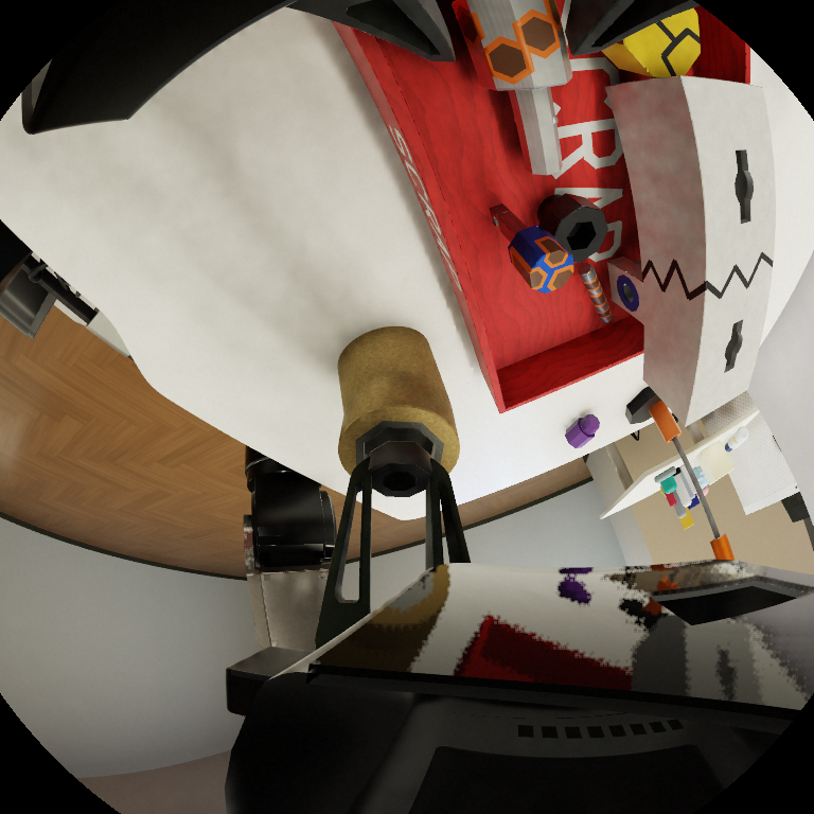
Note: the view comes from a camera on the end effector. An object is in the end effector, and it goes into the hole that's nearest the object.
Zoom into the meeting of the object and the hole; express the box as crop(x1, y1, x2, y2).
crop(330, 370, 460, 500)
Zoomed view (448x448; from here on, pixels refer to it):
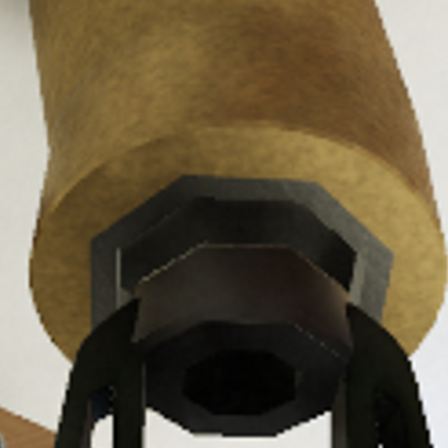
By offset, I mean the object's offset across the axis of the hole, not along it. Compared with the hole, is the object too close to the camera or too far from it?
Too close
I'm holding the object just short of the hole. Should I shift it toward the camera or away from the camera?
I should shift it away from the camera.
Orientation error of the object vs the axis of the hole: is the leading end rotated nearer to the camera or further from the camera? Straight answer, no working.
Nearer
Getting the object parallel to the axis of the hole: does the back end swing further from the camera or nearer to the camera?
Nearer
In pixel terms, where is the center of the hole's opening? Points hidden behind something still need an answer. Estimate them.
[238, 293]
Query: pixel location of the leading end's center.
[239, 307]
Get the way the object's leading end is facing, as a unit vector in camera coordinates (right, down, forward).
[-0.03, -0.68, 0.73]
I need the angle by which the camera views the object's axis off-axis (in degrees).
52 degrees
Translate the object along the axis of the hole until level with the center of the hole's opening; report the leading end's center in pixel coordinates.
[239, 281]
